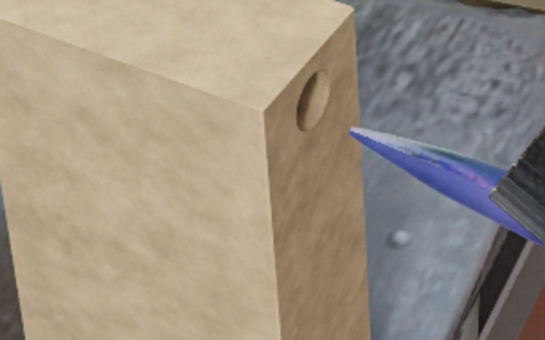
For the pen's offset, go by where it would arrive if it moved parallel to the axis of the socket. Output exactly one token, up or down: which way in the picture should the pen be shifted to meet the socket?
up
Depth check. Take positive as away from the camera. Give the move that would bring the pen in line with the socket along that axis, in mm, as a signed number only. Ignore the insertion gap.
-1.7
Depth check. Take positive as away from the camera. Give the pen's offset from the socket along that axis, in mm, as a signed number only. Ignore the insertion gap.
+1.7
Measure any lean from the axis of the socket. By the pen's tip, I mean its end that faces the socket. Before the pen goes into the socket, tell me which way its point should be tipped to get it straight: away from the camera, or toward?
Away
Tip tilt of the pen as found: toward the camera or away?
As found, the tip is tilted 7° toward the camera.
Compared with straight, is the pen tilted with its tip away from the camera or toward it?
It's tilted with its tip toward the camera.
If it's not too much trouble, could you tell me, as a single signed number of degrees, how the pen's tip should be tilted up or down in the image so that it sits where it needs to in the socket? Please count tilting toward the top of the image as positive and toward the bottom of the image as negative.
-4°
